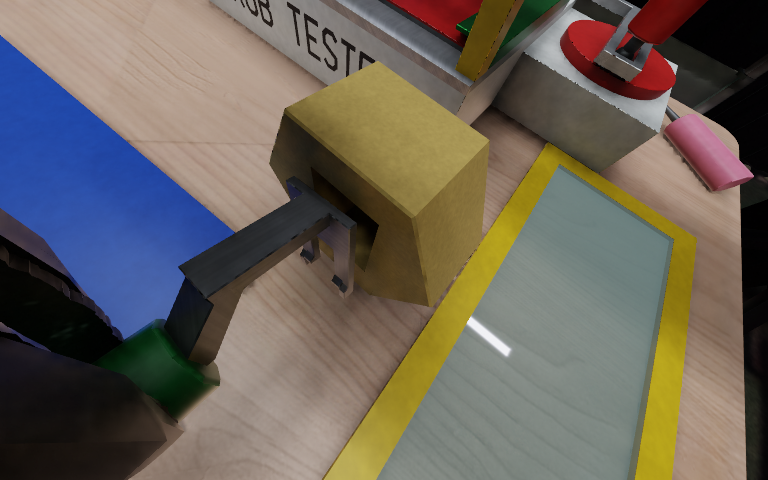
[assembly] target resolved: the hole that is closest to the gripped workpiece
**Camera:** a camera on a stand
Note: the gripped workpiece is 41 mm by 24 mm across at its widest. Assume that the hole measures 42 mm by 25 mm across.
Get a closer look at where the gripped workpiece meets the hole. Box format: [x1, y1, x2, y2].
[50, 80, 430, 460]
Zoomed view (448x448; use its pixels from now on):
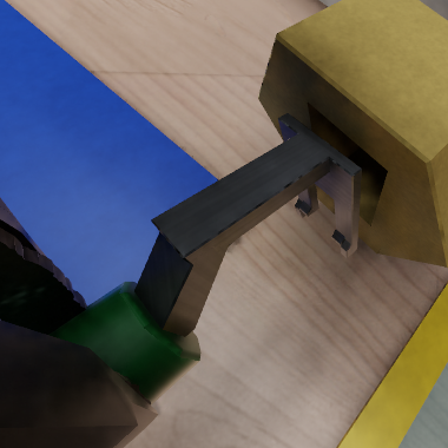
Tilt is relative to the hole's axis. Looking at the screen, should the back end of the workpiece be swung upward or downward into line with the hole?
downward
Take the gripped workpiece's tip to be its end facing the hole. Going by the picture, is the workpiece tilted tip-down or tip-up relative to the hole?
tip-down
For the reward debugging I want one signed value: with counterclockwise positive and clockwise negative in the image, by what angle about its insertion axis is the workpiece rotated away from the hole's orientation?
9.0°
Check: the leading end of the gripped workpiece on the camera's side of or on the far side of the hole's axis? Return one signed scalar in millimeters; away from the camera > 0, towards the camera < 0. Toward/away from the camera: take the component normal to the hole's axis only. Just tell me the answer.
0
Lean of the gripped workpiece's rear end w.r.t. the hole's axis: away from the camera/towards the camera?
towards
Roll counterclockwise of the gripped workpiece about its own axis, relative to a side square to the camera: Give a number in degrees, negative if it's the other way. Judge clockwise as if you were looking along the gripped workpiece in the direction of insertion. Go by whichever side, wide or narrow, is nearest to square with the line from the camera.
29.1
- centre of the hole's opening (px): [345, 176]
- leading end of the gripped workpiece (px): [328, 191]
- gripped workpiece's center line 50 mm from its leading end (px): [126, 347]
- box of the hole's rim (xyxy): [306, 101, 387, 226]
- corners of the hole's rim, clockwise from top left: [306, 101], [387, 171], [370, 226], [320, 180]
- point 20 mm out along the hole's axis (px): [290, 225]
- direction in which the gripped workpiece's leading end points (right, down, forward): [0.63, -0.58, 0.52]
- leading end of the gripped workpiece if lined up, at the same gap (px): [328, 191]
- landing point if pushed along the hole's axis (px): [345, 177]
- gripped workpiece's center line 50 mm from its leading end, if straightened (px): [149, 348]
